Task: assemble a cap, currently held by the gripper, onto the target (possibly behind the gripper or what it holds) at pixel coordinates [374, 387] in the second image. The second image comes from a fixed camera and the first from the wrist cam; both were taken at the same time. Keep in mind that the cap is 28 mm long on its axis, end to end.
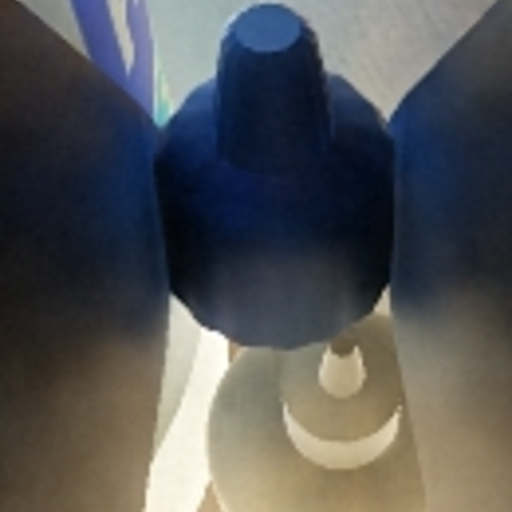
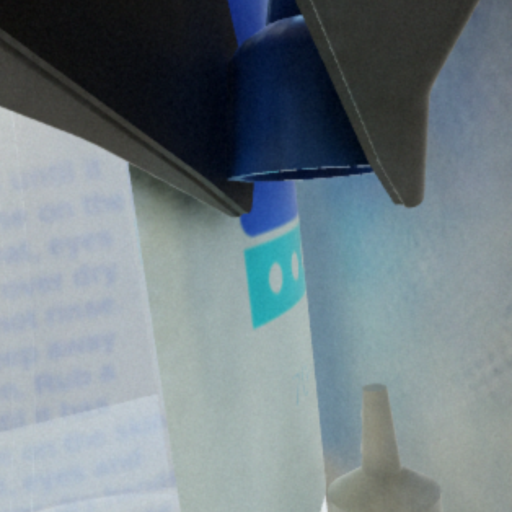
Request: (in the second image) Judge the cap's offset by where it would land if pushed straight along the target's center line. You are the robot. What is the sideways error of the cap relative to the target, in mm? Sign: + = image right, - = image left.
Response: -5.2 mm
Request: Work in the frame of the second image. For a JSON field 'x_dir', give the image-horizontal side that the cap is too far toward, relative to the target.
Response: left
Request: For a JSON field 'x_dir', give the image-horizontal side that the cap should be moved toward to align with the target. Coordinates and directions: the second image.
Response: right
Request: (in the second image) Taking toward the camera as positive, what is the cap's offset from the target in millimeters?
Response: -1.2 mm
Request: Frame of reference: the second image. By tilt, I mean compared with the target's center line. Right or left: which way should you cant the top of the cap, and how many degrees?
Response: Left, 3 degrees
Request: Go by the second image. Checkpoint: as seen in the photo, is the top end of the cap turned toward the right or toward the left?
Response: right
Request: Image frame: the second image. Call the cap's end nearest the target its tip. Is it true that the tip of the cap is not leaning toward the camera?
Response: No
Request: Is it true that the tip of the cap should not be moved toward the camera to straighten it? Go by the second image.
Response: Yes
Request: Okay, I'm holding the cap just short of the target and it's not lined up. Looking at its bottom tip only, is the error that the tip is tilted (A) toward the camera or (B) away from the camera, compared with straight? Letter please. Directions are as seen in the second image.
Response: A
